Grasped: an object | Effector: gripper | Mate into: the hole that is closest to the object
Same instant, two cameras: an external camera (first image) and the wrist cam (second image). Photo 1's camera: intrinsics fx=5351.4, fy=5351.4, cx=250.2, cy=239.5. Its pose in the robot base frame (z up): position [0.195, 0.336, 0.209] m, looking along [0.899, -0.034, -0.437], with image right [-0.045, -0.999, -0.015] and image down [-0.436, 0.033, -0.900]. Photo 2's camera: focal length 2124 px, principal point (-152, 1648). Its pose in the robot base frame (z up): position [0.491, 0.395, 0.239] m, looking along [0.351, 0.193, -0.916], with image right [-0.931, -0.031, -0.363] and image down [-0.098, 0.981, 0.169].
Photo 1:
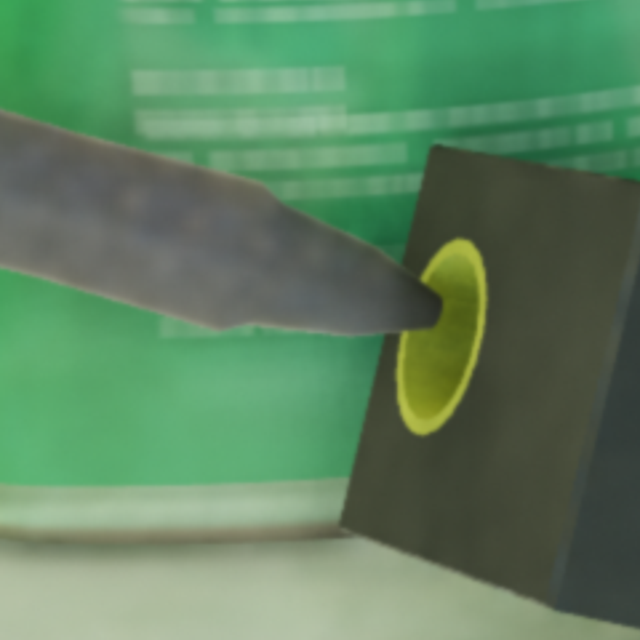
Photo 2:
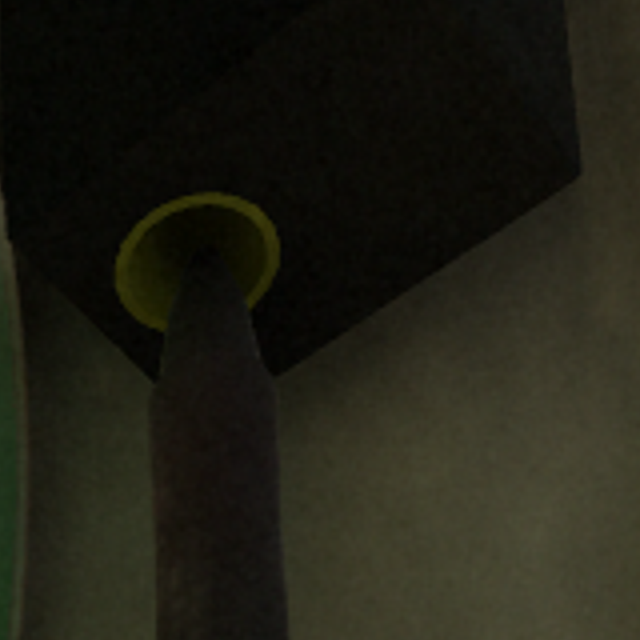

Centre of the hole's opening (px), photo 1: (440, 336)
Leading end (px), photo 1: (434, 311)
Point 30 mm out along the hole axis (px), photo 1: (59, 246)
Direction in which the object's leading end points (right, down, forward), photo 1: [0.90, 0.25, 0.37]
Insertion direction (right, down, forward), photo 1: [0.91, 0.22, 0.36]
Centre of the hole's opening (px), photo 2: (196, 265)
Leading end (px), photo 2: (204, 257)
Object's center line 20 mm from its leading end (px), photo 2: (213, 445)
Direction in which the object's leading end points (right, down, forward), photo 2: [0.01, -0.97, 0.26]
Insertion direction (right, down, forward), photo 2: [-0.01, -0.97, 0.23]
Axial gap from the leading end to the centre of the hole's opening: 2 mm
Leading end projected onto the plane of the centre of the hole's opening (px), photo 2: (203, 241)
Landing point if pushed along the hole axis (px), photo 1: (456, 316)
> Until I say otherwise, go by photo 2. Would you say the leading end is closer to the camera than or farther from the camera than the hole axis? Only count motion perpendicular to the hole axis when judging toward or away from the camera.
Closer
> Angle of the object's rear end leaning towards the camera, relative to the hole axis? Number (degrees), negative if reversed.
2.0
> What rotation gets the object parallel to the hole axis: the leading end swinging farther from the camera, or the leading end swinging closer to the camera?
Closer
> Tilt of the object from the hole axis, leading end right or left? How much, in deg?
0.6° right
